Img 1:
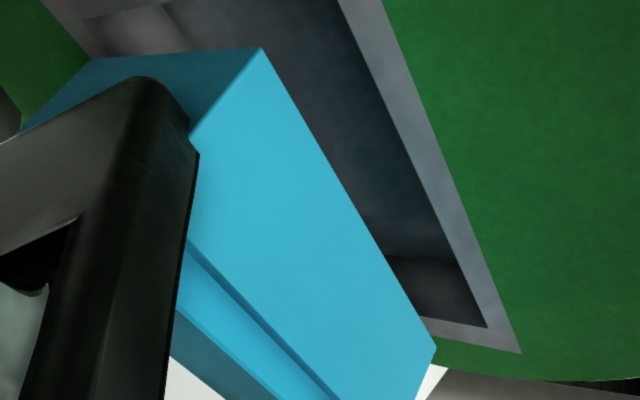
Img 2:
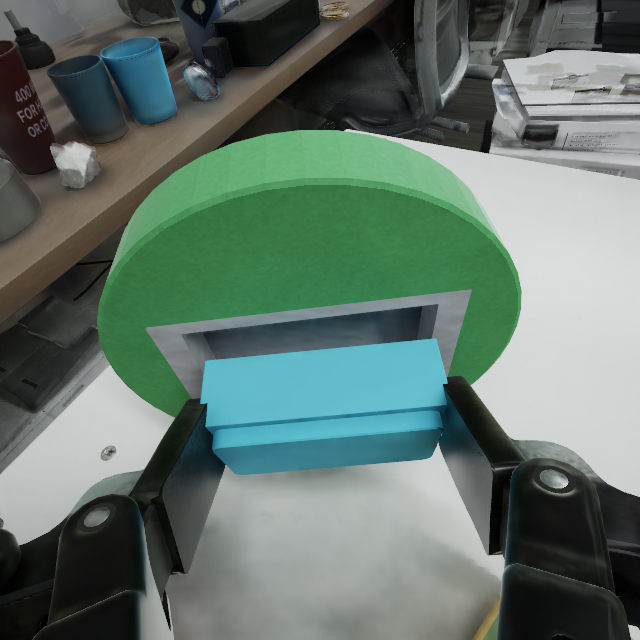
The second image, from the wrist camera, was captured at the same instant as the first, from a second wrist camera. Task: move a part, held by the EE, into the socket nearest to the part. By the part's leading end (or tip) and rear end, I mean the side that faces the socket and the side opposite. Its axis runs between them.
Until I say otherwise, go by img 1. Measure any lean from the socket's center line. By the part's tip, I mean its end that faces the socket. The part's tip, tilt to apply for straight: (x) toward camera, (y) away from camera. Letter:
y
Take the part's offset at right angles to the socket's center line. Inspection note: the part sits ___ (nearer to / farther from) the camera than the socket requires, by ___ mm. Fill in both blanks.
Farther from, 4 mm
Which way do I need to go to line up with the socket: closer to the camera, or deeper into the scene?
Closer to the camera.
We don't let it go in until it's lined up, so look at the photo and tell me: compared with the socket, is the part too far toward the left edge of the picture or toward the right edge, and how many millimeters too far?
Toward the left edge, 2 mm
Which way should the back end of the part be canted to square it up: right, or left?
It should be canted right.
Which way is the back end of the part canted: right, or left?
It's canted left.
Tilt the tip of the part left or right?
Left
